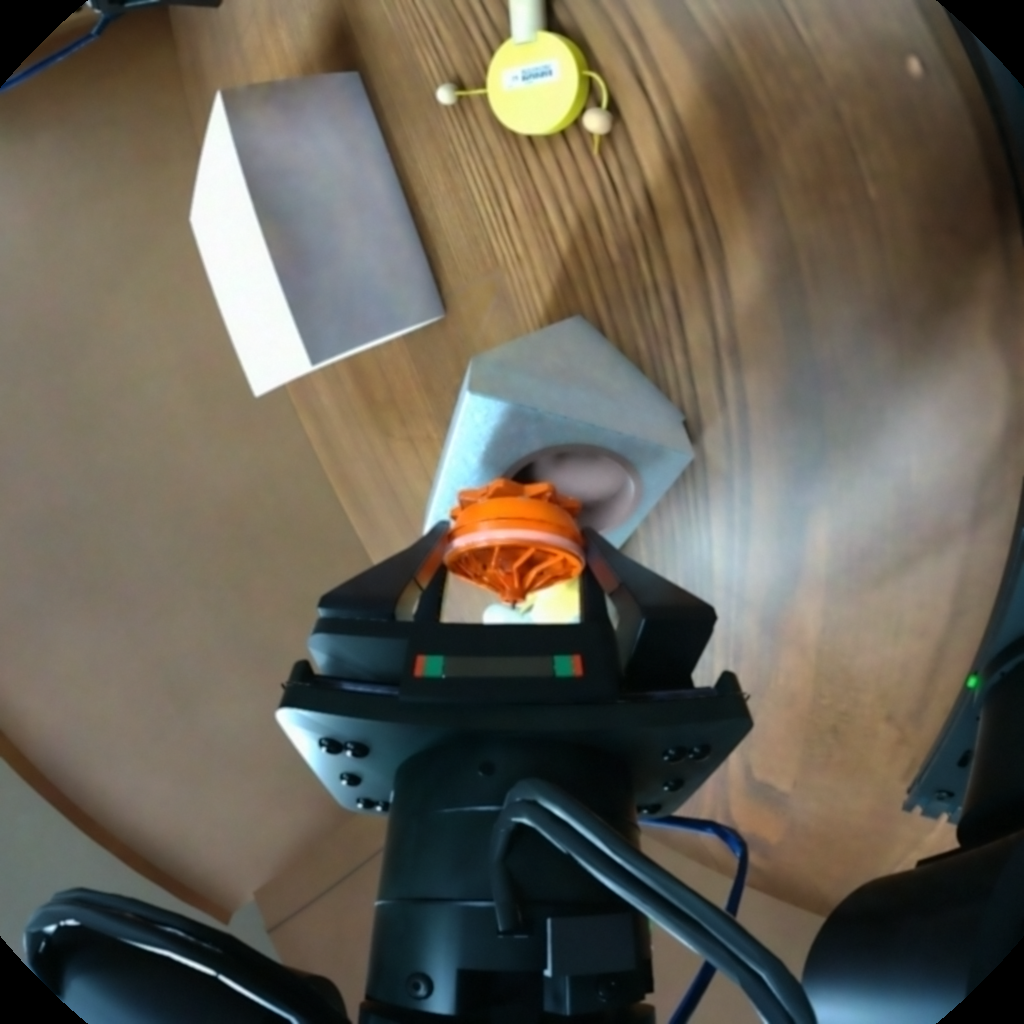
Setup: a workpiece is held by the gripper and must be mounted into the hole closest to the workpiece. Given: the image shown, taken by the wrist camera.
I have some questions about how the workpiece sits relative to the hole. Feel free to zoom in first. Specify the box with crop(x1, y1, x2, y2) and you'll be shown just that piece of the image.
crop(270, 310, 720, 760)
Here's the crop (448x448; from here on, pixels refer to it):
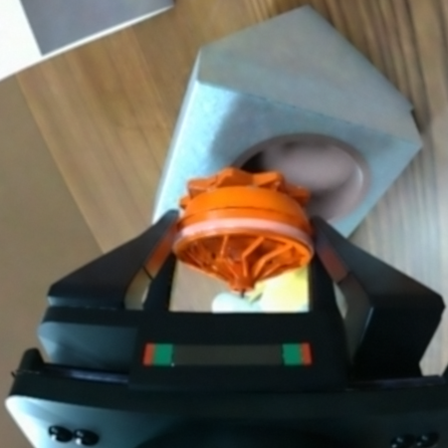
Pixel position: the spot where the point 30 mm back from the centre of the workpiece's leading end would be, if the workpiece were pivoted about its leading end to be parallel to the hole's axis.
[245, 266]
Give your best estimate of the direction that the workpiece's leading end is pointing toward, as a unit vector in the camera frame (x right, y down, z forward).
[0.03, -0.90, 0.44]
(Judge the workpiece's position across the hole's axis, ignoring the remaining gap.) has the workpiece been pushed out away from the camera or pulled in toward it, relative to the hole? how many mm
pulled in toward the camera, 12.4 mm
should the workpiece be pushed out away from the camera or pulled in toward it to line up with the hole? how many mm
pushed out away from the camera, 12.4 mm
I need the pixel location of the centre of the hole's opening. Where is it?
[298, 188]
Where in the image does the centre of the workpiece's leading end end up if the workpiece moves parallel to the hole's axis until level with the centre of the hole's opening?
[244, 172]
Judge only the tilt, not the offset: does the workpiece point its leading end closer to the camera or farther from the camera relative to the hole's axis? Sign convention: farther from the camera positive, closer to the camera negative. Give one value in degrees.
-14
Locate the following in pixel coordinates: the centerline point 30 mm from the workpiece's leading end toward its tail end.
[242, 274]
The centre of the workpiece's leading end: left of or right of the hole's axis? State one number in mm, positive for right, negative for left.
-22.0
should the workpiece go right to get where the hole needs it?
yes
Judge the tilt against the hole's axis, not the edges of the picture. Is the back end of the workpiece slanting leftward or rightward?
It slants leftward.
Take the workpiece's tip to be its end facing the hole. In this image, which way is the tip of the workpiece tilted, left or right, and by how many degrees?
Right, 3 degrees
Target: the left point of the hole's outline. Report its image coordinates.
[233, 192]
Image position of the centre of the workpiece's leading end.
[244, 200]
